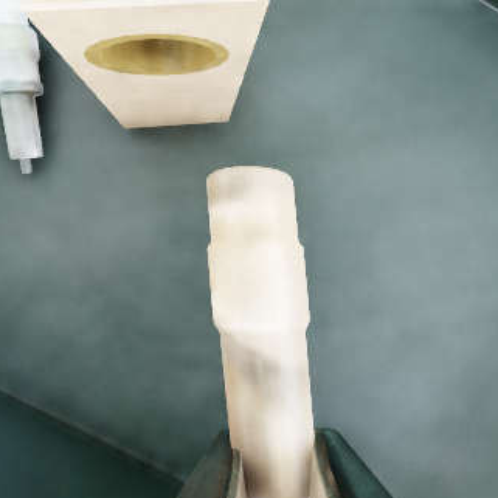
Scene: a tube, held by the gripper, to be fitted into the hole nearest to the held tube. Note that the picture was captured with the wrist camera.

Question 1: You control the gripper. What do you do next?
Swing the tube's tail end 9° farther from the camera, pivoting on its leading end. Move the tube 13.1 mm left and 1.2 mm farther from the camera. Then push it straight in.
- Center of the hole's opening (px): (159, 57)
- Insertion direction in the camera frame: [-0.08, -0.99, -0.13]
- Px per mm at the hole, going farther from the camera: 1.8
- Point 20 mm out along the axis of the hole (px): (171, 179)
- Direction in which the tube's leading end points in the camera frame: [-0.08, -1.00, 0.03]
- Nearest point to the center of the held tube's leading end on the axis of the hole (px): (172, 181)
